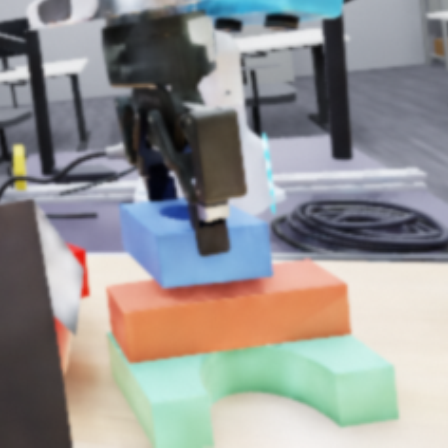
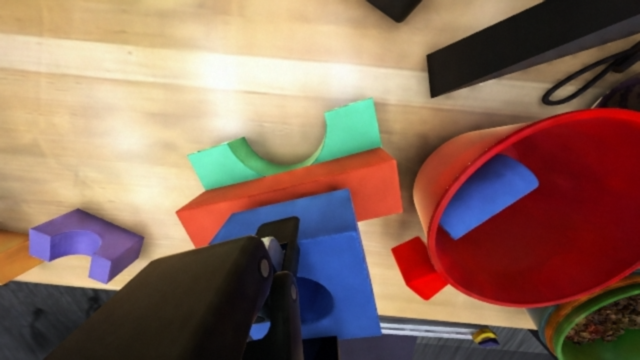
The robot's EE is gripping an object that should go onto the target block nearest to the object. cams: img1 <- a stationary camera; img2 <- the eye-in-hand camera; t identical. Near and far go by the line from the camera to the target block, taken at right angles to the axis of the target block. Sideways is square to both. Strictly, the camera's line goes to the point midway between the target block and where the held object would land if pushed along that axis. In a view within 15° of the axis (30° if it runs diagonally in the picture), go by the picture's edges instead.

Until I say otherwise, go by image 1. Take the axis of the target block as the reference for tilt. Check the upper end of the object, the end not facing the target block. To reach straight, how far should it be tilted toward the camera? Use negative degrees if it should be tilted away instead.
5°

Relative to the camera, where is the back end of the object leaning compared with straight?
Away from the camera

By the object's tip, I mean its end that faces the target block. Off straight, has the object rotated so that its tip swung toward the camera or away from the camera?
Toward the camera

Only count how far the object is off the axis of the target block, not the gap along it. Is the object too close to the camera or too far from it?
Too far

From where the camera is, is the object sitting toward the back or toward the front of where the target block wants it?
back

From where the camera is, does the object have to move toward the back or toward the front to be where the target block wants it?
front

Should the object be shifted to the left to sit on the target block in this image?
No

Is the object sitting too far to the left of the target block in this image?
Yes

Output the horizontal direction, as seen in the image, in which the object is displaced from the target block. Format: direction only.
left
